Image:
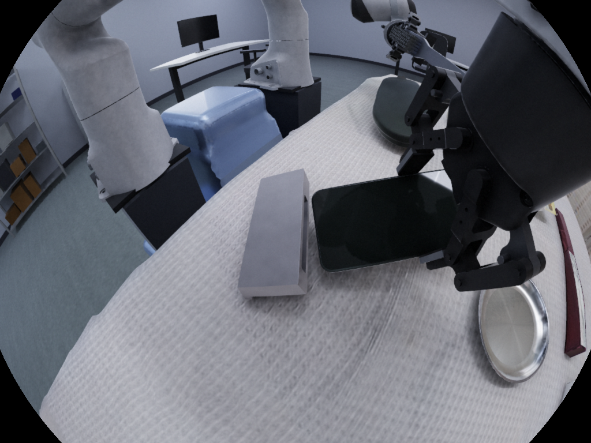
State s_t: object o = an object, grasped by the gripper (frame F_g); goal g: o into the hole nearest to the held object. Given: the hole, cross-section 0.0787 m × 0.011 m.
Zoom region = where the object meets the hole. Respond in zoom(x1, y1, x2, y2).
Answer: zoom(240, 100, 500, 360)
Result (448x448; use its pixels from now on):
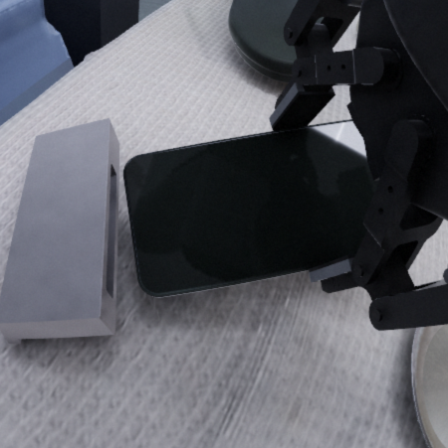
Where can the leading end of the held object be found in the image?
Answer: [130, 226]
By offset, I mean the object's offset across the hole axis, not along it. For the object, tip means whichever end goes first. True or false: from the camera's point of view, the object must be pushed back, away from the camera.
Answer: False
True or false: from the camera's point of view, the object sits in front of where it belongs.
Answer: False
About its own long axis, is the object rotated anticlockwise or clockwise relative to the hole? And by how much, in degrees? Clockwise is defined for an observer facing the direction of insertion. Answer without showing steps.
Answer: anticlockwise, 22°
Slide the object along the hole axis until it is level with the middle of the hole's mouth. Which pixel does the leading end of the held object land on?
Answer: [115, 229]
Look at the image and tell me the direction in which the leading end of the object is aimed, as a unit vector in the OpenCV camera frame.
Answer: [-0.97, 0.17, 0.18]
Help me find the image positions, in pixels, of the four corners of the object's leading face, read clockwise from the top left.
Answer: [121, 166], [123, 171], [140, 290], [138, 289]
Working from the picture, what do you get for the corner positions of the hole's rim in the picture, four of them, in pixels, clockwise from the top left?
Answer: [111, 161], [116, 174], [113, 299], [105, 289]
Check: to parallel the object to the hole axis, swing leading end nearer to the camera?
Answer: no
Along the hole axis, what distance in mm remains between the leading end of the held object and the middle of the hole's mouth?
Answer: 8.4 mm
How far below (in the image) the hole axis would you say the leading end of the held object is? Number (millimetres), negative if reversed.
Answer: 2.8
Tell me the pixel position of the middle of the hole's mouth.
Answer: [112, 224]
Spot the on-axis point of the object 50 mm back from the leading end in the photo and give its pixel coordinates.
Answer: [227, 210]
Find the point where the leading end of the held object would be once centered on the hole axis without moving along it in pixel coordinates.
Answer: [128, 221]
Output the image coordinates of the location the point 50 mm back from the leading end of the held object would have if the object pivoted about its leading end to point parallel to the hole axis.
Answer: [228, 210]
